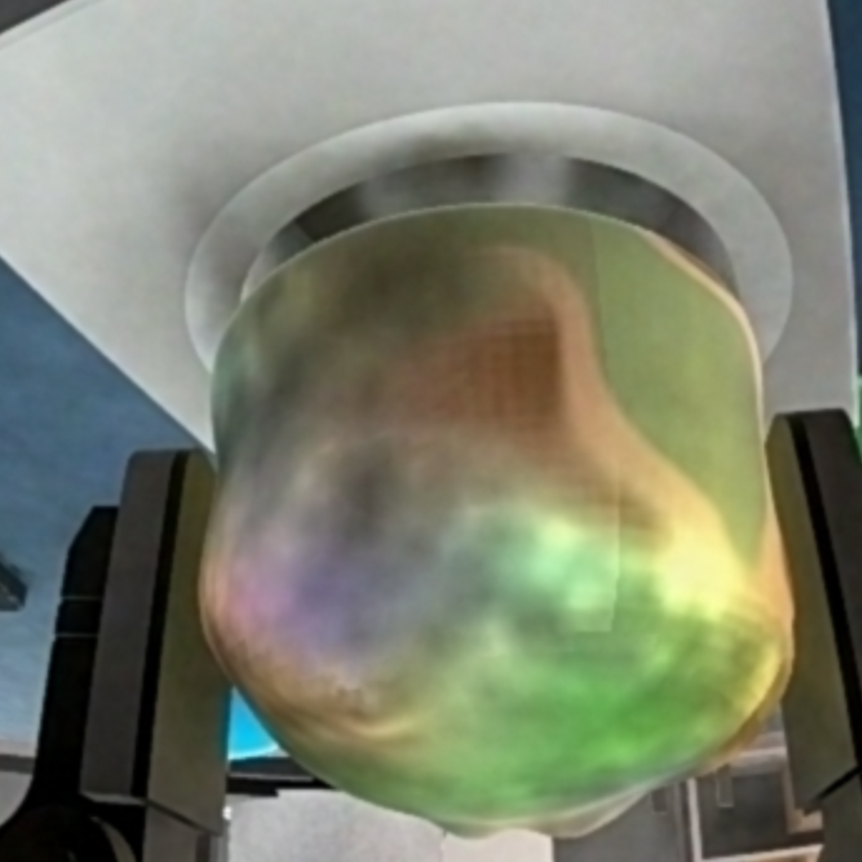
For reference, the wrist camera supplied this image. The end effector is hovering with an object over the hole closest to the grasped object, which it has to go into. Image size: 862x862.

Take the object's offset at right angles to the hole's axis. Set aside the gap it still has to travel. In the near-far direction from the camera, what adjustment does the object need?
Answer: Move it farther from the camera.

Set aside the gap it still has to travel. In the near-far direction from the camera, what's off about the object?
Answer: It's too near the camera.

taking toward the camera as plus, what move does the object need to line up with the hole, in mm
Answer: -4.5 mm

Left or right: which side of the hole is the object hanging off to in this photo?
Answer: left

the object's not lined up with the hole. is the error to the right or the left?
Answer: to the left
